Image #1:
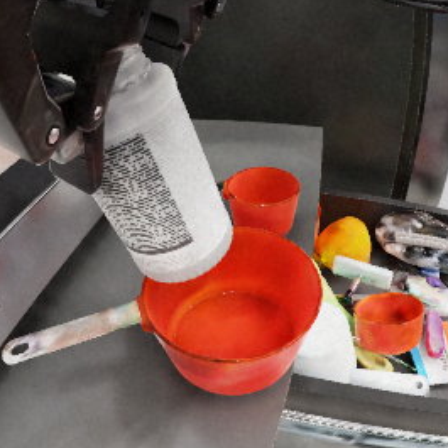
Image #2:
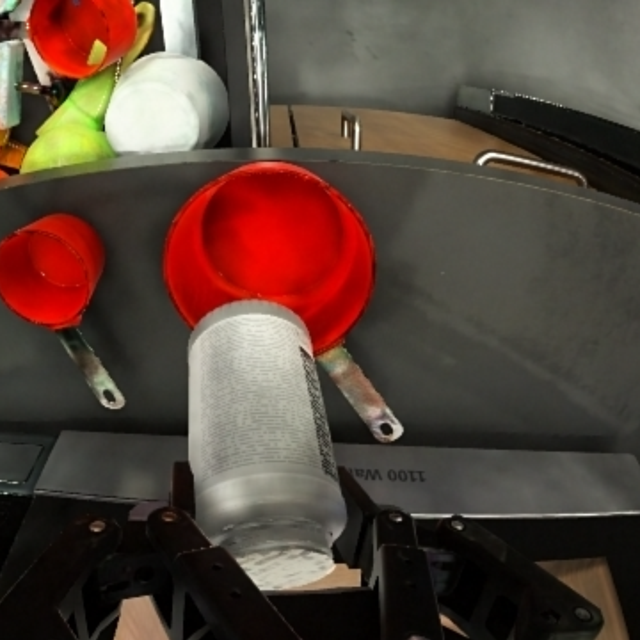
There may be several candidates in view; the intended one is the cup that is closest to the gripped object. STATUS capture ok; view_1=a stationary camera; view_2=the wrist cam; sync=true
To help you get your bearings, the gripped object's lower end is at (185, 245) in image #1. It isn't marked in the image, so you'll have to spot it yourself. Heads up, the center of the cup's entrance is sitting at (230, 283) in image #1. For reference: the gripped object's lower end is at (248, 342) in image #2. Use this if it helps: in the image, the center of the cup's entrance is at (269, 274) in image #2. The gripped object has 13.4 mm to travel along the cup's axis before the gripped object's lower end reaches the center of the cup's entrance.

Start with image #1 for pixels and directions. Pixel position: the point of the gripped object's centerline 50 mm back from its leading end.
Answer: (146, 169)
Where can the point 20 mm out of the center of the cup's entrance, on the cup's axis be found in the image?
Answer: (229, 254)
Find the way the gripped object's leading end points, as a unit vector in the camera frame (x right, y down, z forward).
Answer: [0.39, 0.63, 0.67]
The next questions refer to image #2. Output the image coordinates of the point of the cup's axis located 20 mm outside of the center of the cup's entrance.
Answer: (267, 296)
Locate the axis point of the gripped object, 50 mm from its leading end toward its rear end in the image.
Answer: (258, 436)
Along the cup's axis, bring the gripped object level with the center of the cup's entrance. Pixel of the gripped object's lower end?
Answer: (250, 326)
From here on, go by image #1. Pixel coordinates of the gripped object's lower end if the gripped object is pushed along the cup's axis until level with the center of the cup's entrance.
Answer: (187, 264)
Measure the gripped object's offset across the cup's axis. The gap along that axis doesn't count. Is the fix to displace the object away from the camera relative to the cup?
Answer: No
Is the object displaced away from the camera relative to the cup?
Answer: Yes
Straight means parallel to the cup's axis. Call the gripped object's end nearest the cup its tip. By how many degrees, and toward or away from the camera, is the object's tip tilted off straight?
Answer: 4 degrees, away from the camera.
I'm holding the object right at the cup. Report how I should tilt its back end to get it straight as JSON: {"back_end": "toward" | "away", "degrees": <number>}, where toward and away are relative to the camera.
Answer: {"back_end": "away", "degrees": 4}
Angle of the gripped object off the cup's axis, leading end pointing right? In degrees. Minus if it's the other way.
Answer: 13
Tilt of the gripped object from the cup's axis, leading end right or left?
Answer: Right
